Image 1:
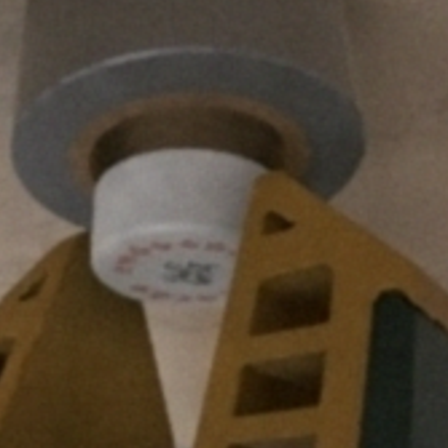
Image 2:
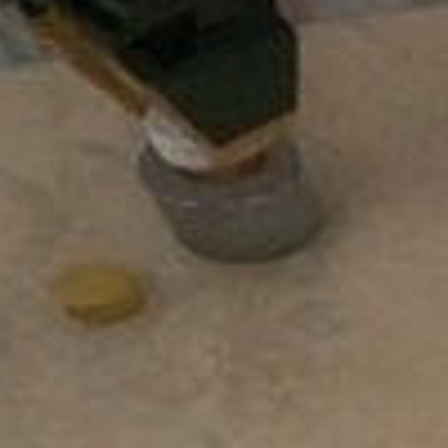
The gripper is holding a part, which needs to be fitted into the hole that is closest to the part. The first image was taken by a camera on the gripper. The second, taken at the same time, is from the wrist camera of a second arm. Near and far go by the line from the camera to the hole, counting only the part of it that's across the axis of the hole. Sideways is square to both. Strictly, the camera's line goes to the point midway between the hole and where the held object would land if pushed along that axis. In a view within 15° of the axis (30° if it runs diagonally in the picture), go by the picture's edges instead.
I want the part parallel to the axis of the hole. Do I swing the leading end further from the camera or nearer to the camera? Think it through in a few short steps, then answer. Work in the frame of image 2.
If it were straight, the part would be seen about 56° from end-on
It's seen about 52° from end-on
Its tail end leans 56 - 52 = 4° nearer to the camera, so its leading end points further from the camera
Answer: nearer

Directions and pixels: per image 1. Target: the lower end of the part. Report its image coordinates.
(191, 199)

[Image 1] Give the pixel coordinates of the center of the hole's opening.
(189, 165)

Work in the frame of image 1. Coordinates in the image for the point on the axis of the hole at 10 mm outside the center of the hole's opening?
(192, 216)

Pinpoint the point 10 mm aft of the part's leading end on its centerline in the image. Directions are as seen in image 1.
(189, 256)

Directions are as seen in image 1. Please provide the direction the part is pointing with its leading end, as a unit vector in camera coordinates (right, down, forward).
[0.00, -0.85, 0.52]

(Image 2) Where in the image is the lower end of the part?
(200, 144)

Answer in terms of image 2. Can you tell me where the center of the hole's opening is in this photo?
(220, 160)

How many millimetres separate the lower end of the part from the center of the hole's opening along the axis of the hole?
8.9 mm

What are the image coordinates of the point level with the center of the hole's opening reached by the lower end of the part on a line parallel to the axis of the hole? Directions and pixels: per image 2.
(210, 162)

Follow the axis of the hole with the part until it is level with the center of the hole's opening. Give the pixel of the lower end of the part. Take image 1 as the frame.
(188, 153)
